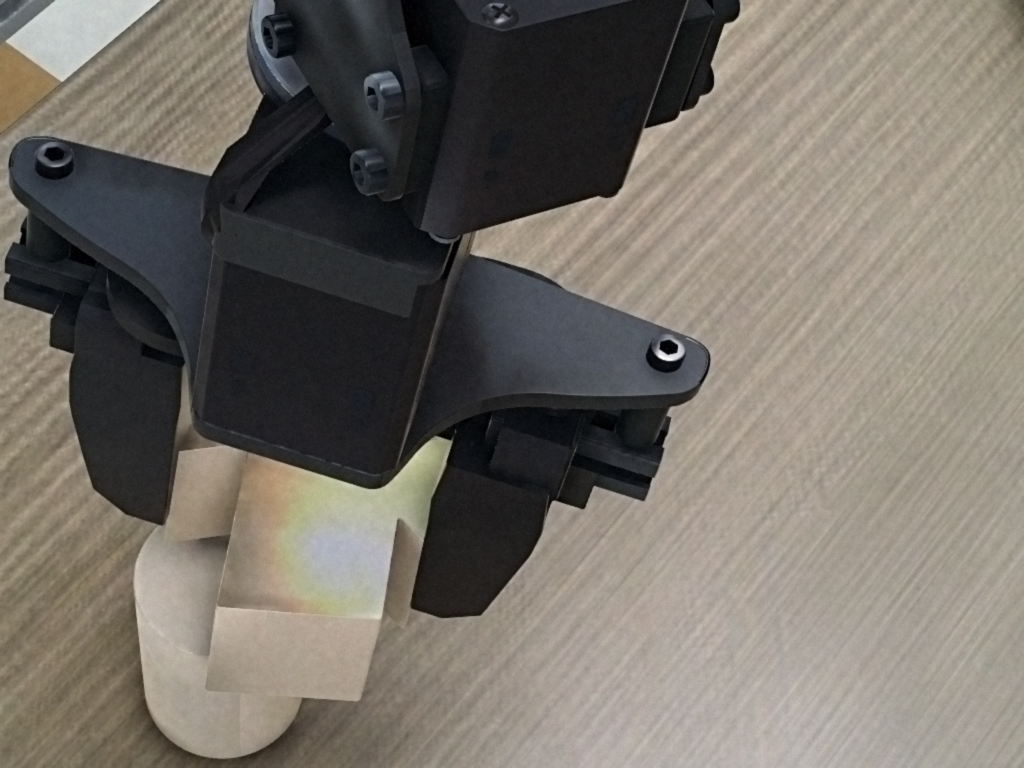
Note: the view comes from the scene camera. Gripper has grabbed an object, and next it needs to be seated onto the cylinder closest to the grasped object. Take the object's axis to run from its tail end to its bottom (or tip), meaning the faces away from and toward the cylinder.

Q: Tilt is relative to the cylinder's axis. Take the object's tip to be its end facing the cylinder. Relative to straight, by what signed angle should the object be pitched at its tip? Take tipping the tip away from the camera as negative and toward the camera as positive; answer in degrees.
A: -2°
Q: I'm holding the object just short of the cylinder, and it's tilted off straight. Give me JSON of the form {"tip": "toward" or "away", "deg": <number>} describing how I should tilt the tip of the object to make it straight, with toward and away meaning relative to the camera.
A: {"tip": "away", "deg": 2}
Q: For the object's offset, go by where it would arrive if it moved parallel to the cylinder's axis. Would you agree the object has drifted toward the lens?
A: No
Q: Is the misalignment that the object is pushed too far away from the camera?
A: Yes
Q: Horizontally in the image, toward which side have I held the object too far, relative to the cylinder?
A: The right.
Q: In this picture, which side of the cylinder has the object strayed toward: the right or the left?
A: It has strayed toward the right.
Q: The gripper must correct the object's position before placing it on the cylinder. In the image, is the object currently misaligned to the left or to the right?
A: To the right
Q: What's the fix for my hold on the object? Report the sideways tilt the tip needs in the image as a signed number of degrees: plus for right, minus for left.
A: 4°
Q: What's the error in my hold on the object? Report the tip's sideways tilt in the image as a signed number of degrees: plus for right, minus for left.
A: -4°
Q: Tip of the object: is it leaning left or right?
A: Left.
